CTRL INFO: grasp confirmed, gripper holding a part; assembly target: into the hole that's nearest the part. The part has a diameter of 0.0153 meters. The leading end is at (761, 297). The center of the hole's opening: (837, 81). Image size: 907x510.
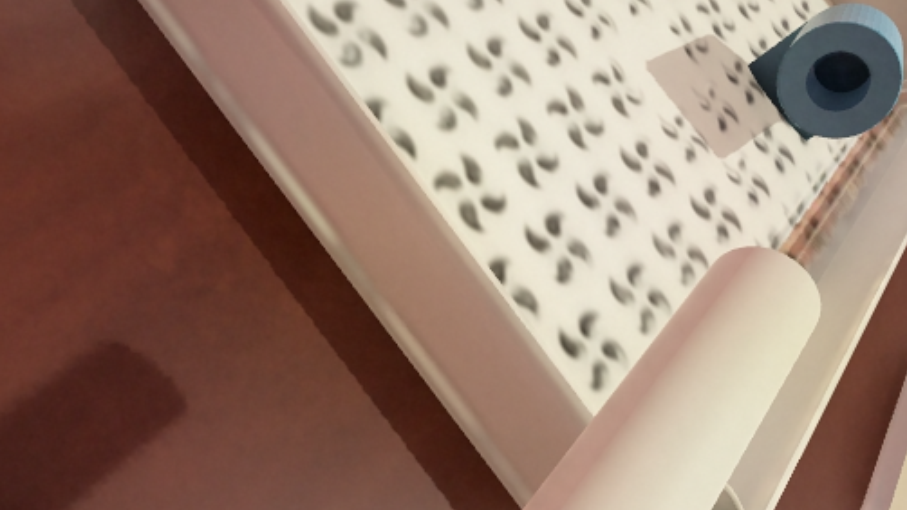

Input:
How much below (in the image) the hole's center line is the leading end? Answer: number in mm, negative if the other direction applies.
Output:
-3.0

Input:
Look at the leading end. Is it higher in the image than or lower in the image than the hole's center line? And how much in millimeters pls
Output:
higher, 3.0 mm

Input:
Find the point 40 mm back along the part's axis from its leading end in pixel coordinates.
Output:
(634, 486)

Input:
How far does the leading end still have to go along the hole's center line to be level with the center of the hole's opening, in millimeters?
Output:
Can't tell exactly from nearly end-on: about 171 to 203 mm. A look from the side would help.

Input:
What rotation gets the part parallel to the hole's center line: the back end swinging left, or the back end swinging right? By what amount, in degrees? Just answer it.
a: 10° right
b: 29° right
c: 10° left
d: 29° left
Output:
a

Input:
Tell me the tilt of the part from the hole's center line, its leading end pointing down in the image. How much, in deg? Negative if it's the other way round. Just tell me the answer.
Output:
-11

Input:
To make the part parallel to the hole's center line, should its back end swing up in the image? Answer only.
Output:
yes

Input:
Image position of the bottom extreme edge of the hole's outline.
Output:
(833, 111)

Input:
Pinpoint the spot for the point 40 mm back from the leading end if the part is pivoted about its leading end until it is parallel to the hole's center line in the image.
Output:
(710, 448)

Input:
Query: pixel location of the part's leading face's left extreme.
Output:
(705, 282)

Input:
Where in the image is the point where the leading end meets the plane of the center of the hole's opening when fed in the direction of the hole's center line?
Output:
(838, 71)
